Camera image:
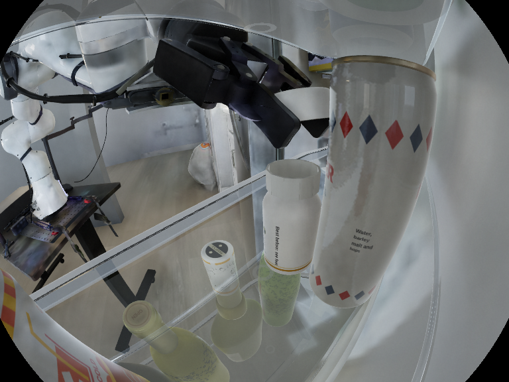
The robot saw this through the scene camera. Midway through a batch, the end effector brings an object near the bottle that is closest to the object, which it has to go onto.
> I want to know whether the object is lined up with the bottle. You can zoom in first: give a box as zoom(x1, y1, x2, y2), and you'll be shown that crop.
zoom(210, 50, 360, 200)
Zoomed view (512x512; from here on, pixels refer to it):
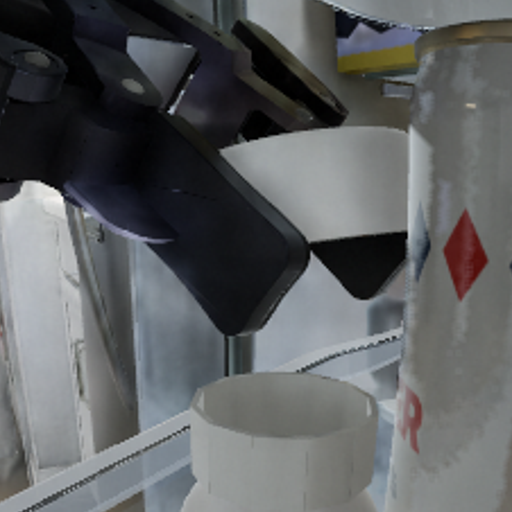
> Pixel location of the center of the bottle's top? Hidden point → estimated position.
(285, 400)
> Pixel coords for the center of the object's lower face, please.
(316, 241)
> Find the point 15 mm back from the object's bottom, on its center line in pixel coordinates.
(303, 167)
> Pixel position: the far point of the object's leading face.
(316, 242)
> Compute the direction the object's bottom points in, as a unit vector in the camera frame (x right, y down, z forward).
[0.19, 0.94, 0.30]
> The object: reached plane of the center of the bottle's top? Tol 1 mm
No
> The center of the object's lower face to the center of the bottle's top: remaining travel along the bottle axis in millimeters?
31.2 mm
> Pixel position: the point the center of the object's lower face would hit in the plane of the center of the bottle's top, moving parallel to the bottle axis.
(312, 390)
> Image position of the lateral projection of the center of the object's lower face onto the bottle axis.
(287, 245)
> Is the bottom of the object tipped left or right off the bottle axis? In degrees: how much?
Right, 10°
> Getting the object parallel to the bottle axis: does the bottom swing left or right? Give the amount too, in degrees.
Left, 10°
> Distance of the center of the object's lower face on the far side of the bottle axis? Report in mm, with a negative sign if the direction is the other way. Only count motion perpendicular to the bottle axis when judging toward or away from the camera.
+6.5
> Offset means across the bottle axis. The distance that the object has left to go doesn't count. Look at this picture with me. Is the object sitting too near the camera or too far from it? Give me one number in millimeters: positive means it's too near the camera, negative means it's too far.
-6.5 mm
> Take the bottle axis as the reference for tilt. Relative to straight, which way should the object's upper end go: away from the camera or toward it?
Its upper end should go toward the camera.
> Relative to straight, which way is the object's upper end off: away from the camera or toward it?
Its upper end is off away from the camera.
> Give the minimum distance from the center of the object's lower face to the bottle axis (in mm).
8.5 mm
